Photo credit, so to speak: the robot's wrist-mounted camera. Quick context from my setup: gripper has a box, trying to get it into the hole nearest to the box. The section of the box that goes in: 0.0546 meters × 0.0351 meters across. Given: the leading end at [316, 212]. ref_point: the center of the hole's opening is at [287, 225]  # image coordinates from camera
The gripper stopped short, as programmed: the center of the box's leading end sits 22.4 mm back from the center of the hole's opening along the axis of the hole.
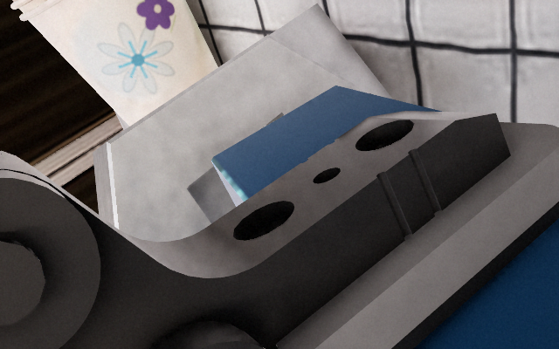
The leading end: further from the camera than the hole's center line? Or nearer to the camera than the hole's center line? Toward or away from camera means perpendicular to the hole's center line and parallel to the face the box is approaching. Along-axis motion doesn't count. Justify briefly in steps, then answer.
Leading end at [316, 212], hole at [287, 225]
Gap along the axis ≈ 22.4 mm
Pushed straight in, it lands at [283, 210]
Its miss has a component of 5.9 px nearer to the camera
Scale that way ≈ 3.19 px/mm
Offset = 5.9 / 3.19 = 1.8 mm
Answer: Nearer
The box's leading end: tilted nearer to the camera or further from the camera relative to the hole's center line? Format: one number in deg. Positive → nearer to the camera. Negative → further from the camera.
-5
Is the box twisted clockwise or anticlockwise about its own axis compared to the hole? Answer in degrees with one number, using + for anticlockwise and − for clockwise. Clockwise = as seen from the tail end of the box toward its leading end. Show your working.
Across its leading end, its midline runs from [256, 245] to [374, 179]
Matched to the hole, that would run from [259, 250] to [372, 174]
So it's rolled about 5° clockwise
Answer: -5
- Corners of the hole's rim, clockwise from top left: [183, 183], [282, 112], [380, 261], [293, 339]
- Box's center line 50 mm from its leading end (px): [406, 293]
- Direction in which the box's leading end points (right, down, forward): [-0.26, -0.23, 0.94]
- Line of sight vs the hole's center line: 23 degrees
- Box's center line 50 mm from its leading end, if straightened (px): [437, 218]
